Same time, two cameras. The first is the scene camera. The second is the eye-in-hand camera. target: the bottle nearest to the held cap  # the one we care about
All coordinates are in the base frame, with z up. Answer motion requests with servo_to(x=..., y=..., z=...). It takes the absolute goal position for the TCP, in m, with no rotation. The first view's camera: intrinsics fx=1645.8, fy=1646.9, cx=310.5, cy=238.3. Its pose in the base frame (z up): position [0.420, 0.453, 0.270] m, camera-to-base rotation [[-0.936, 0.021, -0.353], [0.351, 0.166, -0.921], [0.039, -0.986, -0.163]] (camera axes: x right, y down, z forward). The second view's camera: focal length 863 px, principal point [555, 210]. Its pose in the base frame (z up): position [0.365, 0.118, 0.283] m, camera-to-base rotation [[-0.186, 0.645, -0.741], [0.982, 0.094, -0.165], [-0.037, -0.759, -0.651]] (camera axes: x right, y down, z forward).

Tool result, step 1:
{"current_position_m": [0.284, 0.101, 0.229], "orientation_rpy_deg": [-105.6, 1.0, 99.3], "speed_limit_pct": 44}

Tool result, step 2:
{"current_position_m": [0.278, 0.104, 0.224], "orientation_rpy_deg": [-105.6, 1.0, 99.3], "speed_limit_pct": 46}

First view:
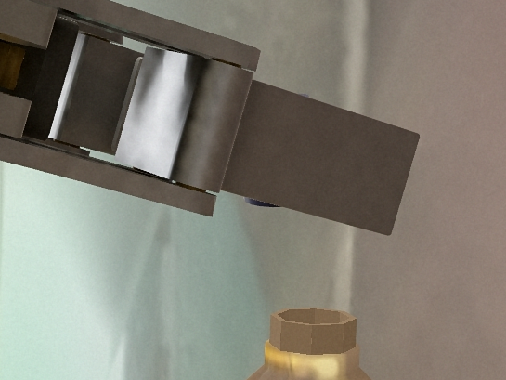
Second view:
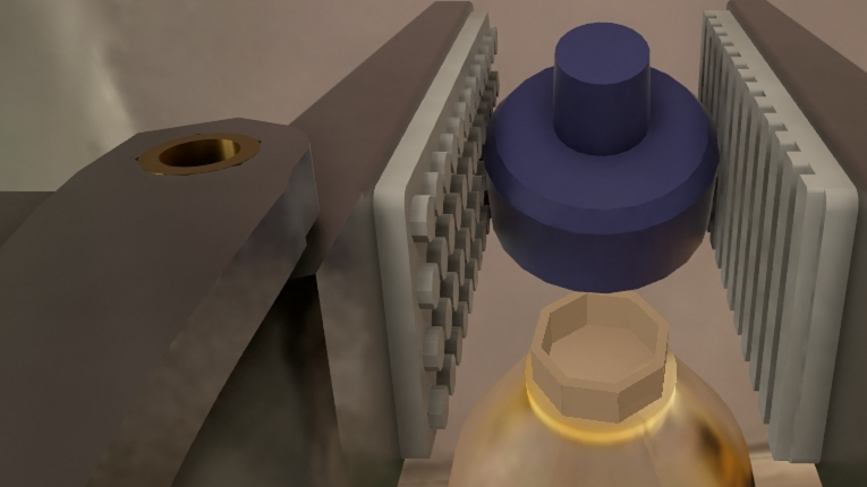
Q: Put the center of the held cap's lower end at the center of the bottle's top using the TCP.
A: servo_to(x=0.273, y=0.103, z=0.195)
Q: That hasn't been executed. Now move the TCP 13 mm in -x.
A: servo_to(x=0.265, y=0.104, z=0.224)
